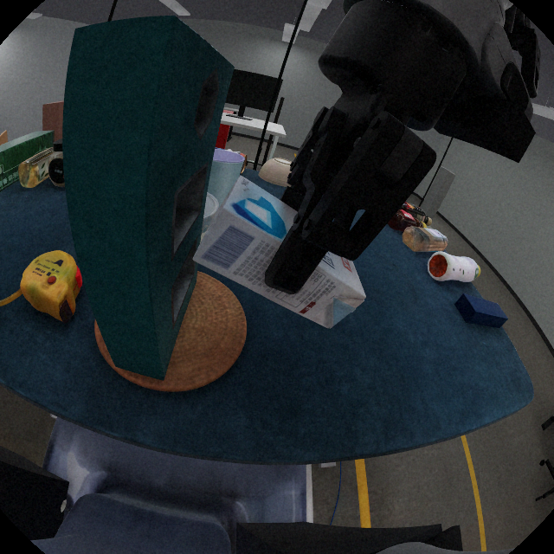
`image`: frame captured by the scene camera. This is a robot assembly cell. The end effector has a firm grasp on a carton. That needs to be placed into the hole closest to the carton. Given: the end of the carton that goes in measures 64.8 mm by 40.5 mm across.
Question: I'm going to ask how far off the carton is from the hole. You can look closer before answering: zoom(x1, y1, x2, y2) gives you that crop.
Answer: zoom(130, 40, 440, 350)
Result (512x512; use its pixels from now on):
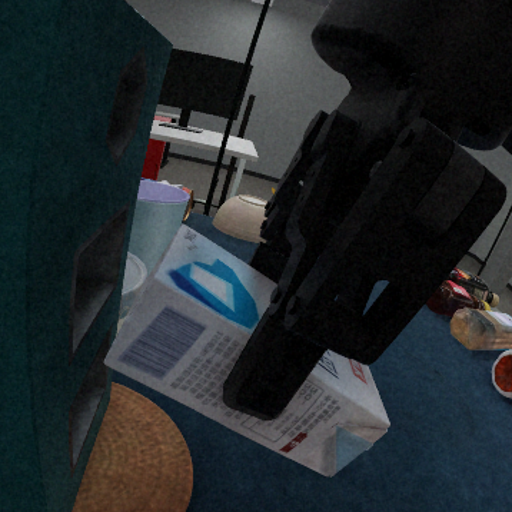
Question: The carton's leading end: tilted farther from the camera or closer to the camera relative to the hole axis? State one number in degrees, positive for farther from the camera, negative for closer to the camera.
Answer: -8
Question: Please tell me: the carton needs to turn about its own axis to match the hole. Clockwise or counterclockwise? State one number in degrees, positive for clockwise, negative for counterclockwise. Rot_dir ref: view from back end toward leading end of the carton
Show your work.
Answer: Across its leading end, its midline runs from (122, 321) to (171, 243)
Matched to the hole, that would run from (122, 321) to (171, 243)
So it's rolled about 0°
Answer: 0
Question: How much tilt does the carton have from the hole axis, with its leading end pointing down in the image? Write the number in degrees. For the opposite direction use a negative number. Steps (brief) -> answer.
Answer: Leading end at (145, 284)
50 mm back along its center line: (248, 345)
If it were straight, that would be at (267, 312)
The difference has a component of 37.1 px down in the image
At about 2.42 px/mm, that's 37.1 / 2.42 = 15.3 mm
Its back end leans asin(15.3 / 50) = 18° that way, so its leading end points up in the image
Answer: -18
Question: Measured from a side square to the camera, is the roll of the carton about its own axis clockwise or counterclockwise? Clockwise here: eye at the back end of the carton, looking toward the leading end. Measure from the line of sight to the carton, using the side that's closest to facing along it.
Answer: counterclockwise
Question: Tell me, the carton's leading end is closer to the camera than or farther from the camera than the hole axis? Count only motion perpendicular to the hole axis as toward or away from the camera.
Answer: closer
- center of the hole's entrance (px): (100, 272)
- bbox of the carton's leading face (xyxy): [101, 221, 182, 364]
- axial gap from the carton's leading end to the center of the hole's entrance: 20.7 mm
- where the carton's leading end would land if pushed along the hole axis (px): (95, 274)
